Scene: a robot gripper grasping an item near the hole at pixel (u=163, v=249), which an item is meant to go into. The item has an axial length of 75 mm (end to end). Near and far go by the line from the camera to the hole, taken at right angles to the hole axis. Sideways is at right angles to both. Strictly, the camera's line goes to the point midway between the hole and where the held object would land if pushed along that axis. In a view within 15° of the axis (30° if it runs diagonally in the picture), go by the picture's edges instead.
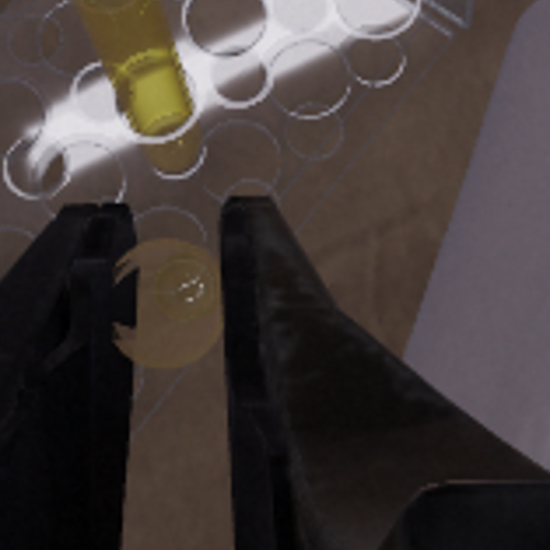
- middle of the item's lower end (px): x=189, y=285
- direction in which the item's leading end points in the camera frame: [0.00, 0.24, 0.97]
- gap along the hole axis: 11.1 mm
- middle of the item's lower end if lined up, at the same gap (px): x=153, y=229
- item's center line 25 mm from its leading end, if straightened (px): x=167, y=239
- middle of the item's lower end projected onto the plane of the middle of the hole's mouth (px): x=197, y=303
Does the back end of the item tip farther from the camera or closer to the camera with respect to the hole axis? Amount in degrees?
16° closer
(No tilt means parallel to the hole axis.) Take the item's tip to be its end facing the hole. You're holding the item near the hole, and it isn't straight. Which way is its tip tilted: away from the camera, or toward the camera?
away
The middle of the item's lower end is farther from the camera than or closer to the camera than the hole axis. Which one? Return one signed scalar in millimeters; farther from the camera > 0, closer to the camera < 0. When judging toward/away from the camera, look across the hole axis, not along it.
-10.1
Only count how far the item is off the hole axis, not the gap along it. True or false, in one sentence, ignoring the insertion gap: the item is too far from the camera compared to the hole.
False, it is not too far from the camera.
